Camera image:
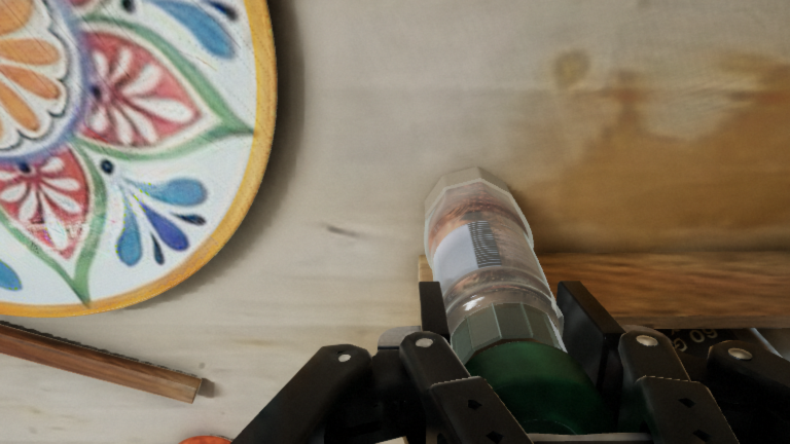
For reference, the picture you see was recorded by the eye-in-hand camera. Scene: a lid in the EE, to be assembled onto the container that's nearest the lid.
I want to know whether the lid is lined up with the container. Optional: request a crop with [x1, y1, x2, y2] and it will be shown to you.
[390, 194, 640, 444]
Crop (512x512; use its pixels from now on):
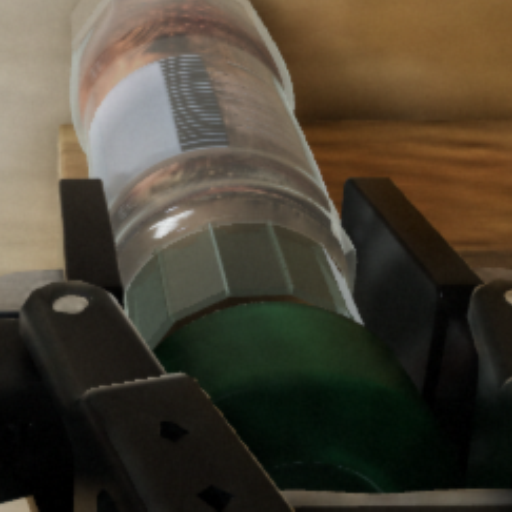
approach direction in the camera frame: [0.00, -0.48, 0.88]
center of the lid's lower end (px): (264, 428)
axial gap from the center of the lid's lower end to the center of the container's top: 10.5 mm
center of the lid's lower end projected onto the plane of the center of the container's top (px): (248, 369)
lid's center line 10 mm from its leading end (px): (281, 482)
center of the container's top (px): (252, 378)
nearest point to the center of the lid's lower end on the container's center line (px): (268, 437)

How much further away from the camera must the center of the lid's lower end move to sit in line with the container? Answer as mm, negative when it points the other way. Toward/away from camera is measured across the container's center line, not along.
1.8

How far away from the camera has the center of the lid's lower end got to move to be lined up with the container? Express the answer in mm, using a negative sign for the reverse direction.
1.8
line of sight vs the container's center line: 47°

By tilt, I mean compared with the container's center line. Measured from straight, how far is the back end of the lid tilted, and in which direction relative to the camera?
9°, toward the camera

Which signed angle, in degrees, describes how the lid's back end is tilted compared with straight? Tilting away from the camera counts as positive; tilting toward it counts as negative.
-9°
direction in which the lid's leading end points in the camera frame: [0.02, -0.33, 0.94]

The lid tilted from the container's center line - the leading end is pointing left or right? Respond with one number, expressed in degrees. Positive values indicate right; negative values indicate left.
-2
